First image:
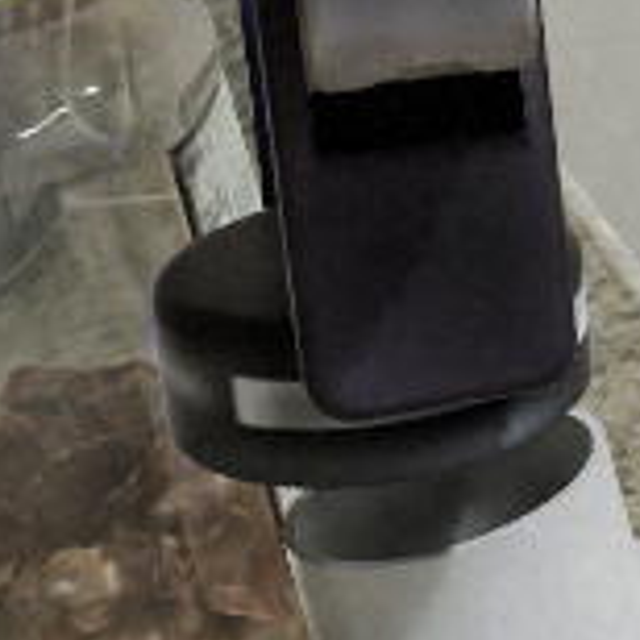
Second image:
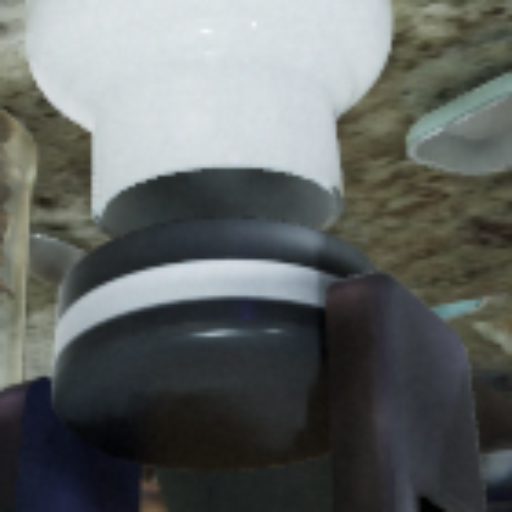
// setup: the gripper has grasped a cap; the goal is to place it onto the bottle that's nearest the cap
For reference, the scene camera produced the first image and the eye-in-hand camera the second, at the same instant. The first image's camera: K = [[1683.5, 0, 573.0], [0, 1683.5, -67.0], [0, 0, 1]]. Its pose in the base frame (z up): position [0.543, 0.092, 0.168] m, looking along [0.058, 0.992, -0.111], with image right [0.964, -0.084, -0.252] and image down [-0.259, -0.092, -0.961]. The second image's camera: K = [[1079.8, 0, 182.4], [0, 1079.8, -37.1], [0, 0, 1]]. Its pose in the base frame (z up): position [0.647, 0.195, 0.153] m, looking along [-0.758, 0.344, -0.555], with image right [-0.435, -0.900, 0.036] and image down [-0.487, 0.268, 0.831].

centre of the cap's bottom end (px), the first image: (381, 389)
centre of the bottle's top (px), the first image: (444, 478)
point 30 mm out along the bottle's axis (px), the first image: (360, 179)
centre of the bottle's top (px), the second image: (218, 213)
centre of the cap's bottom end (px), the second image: (220, 298)
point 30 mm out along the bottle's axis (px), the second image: (233, 474)
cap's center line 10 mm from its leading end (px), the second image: (224, 378)
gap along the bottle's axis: 9.5 mm
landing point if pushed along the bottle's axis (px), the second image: (216, 225)
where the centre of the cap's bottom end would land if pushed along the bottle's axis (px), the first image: (408, 481)
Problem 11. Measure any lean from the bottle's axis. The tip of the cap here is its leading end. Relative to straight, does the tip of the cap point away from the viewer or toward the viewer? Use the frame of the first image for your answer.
away
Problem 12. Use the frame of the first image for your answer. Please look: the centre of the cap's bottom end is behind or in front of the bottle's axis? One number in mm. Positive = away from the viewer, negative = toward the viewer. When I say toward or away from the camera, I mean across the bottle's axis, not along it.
2.3
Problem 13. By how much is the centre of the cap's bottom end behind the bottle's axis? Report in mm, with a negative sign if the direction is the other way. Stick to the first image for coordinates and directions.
2.3
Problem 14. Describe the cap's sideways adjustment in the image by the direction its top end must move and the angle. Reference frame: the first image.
Left, 9°
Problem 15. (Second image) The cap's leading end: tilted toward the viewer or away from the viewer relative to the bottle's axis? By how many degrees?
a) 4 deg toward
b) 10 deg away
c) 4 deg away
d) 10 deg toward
b
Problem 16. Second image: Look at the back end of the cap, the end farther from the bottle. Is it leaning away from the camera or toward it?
Toward it
